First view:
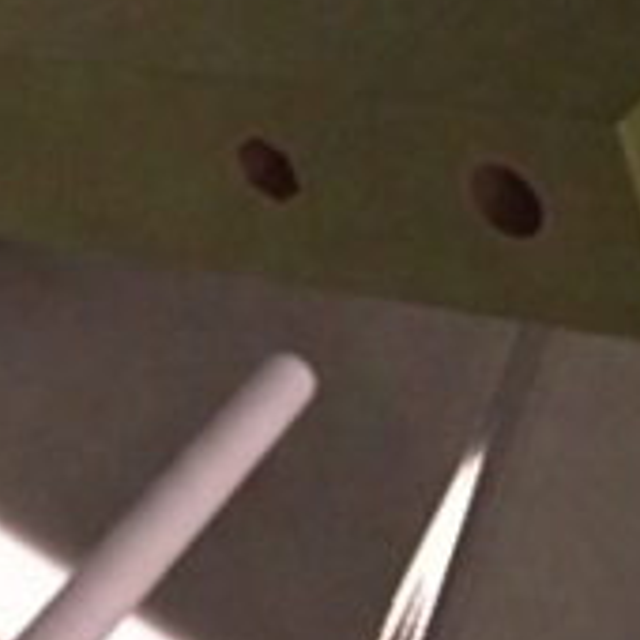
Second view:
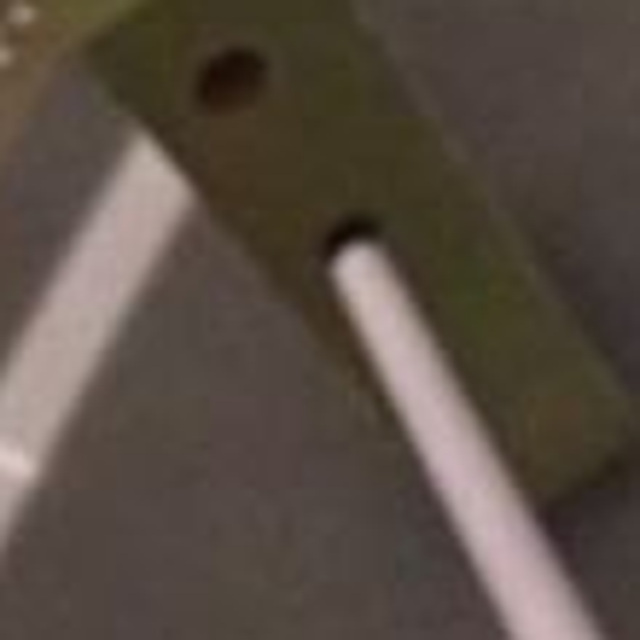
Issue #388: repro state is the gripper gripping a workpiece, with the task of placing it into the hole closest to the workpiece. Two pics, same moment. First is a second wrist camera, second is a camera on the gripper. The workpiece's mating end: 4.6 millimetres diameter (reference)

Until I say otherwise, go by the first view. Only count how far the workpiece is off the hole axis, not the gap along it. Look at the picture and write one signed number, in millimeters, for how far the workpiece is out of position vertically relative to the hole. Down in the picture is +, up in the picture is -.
-2 mm

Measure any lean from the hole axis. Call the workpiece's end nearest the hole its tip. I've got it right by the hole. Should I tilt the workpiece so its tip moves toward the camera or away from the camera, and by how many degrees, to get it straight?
Tip toward the camera, 9°

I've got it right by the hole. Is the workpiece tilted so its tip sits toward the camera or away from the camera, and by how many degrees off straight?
Tip away from the camera, 9°

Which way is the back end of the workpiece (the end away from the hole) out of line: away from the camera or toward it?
Toward it

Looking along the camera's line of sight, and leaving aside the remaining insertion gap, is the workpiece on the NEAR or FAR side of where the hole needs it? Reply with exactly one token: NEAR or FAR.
FAR
